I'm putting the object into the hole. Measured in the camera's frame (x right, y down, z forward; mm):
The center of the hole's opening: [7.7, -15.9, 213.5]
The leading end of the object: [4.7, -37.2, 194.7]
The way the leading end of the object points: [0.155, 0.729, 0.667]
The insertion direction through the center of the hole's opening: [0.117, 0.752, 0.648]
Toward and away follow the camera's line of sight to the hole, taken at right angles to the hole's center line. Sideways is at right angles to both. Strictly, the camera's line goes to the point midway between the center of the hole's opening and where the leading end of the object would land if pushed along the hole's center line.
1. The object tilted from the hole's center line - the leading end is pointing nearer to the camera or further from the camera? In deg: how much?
further, 2°
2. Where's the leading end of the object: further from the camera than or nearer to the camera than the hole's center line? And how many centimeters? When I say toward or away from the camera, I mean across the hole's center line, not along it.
0.0 cm
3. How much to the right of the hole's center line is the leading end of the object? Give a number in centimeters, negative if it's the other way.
0.0
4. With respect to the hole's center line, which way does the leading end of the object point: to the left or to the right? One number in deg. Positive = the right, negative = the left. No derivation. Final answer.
2
